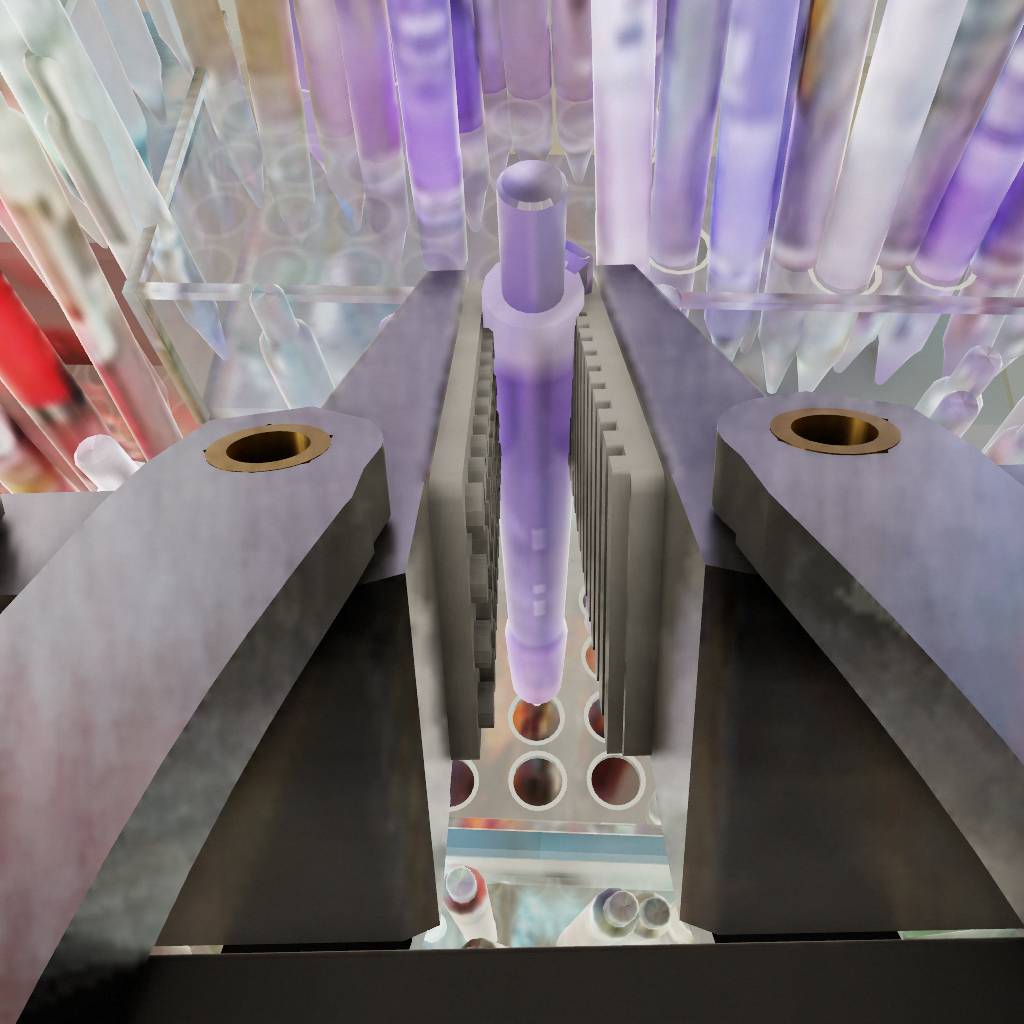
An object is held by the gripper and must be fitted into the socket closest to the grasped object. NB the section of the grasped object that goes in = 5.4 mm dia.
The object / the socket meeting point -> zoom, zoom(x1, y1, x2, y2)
zoom(490, 620, 640, 770)
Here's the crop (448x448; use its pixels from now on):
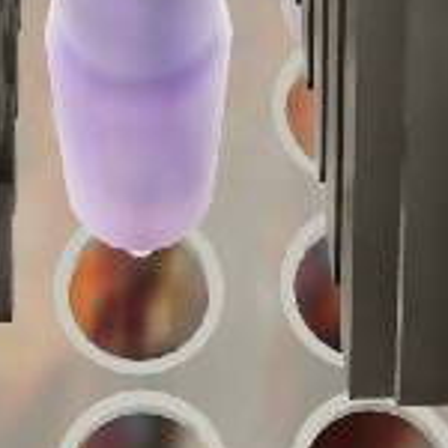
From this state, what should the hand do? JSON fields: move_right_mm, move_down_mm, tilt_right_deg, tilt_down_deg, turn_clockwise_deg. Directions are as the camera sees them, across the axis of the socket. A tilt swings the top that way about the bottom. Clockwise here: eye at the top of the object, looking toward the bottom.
{"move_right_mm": 0.0, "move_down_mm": -1.5, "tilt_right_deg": 1, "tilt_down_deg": 1, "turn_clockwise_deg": 0}
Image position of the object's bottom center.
(140, 247)
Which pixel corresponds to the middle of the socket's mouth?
(138, 288)
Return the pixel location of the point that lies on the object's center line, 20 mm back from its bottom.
(139, 160)
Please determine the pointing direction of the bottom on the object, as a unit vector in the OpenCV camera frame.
[0.03, 0.48, 0.88]
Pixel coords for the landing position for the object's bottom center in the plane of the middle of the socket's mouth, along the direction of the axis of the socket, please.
(139, 307)
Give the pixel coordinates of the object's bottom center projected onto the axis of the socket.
(139, 227)
